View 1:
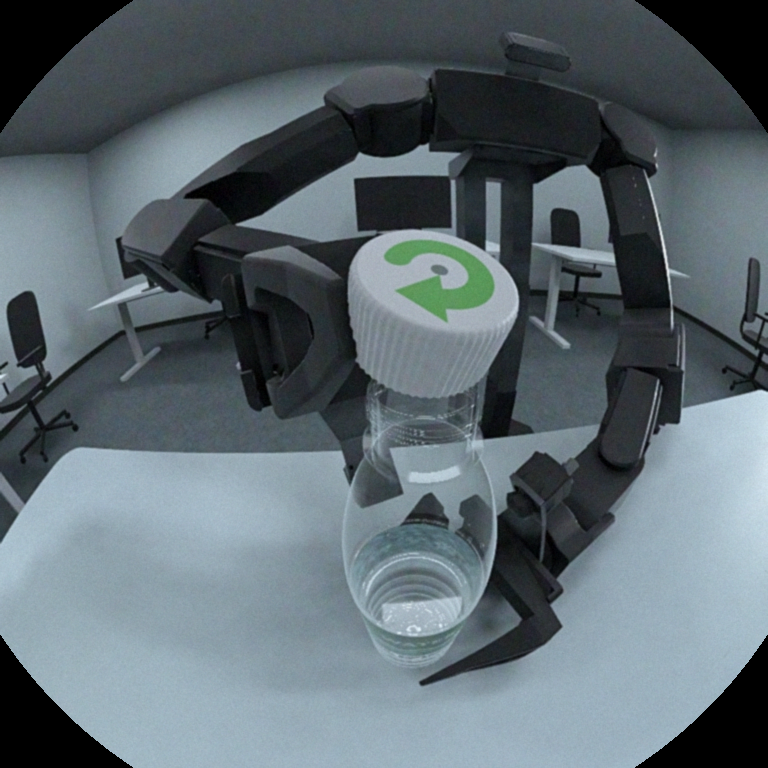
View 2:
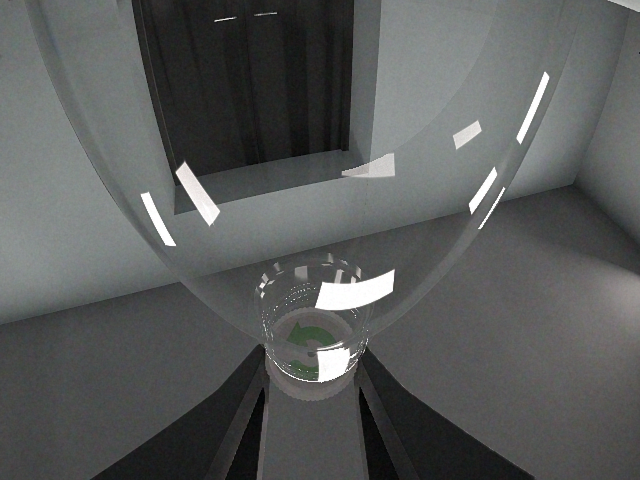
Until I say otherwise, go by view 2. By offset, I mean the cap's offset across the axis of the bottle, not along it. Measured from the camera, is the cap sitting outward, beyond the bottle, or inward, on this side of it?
Outward
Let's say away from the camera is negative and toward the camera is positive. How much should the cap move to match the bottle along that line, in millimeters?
+1.6 mm
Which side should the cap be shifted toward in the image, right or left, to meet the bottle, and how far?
Right, 1.5 mm
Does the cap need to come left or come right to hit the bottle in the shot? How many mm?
Right, 1.5 mm
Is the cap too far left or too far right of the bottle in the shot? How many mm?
Left, 1.5 mm
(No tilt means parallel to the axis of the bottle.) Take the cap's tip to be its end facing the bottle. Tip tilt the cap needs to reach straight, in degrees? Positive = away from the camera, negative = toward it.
+27.3°
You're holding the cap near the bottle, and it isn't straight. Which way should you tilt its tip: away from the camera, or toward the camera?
away
